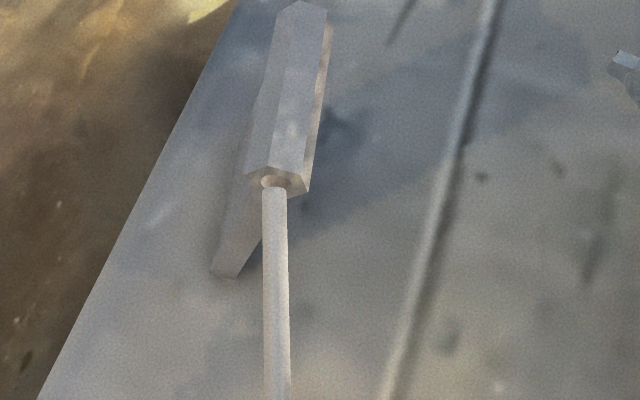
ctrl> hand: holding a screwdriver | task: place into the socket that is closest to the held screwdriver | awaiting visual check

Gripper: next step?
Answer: Swing the screwdriver's rear end 11° left and 8° closer to the camera, pivoting on its leading end. Move the screwdriver 11 mm farther from the camera. Then guide it straight in.
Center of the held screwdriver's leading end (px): (274, 189)
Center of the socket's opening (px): (276, 183)
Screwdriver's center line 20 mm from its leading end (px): (276, 299)
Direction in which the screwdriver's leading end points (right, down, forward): [-0.04, -0.94, 0.34]
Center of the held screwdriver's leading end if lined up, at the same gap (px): (270, 217)
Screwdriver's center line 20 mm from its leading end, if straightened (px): (255, 292)
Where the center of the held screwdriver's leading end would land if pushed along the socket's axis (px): (280, 154)
